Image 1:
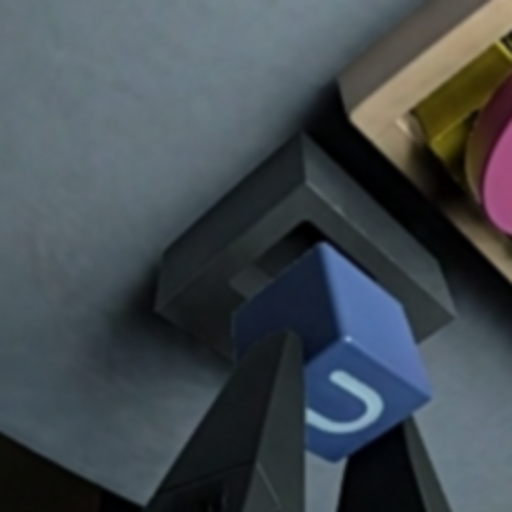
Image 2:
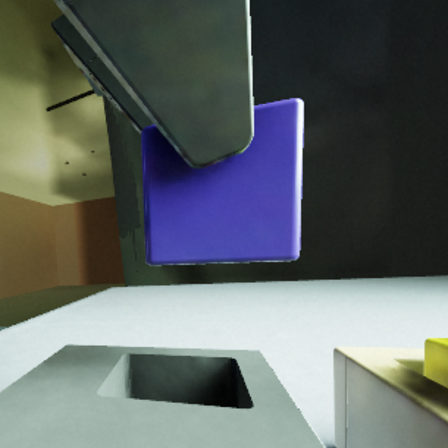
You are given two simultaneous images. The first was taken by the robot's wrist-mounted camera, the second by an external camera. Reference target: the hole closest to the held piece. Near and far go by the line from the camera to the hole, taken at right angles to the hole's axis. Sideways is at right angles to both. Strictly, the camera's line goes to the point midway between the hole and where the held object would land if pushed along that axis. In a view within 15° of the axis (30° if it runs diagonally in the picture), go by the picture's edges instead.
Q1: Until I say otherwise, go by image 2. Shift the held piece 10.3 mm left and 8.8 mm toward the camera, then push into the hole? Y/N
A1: No. Tilt the held piece's tail end 3° away from the camera, pivoting on its leading end. Then make that move, and guide it straight in.

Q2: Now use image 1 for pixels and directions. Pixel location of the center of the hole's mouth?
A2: [303, 282]

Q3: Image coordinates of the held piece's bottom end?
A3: [317, 309]

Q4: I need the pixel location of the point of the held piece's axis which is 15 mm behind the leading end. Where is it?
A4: [327, 357]

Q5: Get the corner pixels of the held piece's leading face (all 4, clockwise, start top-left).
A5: [227, 314], [321, 237], [403, 304], [314, 370]

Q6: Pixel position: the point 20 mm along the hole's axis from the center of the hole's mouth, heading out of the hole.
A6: [309, 332]

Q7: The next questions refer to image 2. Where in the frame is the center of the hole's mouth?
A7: [173, 374]

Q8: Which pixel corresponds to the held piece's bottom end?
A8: [213, 258]

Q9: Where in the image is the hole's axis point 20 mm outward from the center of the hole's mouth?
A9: [169, 290]

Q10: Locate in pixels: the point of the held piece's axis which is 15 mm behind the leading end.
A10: [213, 196]

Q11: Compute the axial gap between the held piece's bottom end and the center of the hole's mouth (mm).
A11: 26.7 mm

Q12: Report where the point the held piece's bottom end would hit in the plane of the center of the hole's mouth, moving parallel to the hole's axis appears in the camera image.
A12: [217, 364]

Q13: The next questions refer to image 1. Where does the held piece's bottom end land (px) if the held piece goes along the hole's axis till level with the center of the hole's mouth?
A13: [308, 241]

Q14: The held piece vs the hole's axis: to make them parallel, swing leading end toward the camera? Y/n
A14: No

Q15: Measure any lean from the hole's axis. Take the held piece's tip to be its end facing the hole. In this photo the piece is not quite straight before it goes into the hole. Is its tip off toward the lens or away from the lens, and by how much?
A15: Toward the lens, 2°
